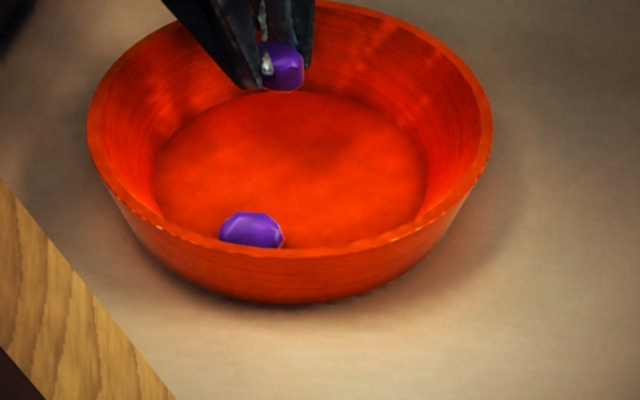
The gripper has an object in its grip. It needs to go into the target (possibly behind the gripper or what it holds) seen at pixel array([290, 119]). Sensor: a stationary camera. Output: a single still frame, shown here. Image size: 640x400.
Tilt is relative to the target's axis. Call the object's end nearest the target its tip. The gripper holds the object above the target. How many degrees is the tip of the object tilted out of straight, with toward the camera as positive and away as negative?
+9.3°

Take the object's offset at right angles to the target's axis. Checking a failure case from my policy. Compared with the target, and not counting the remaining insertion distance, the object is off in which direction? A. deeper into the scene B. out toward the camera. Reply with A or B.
A

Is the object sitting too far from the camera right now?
Yes

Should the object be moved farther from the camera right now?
No

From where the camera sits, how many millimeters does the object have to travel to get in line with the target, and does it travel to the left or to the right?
3.3 mm, to the right

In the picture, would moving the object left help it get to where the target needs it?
No

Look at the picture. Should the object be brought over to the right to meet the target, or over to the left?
right

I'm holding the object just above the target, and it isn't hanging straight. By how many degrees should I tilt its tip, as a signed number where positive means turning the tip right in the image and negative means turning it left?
-1.9°

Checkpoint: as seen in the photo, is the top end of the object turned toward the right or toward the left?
left

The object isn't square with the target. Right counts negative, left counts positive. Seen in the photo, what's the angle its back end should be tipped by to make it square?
-1.9°
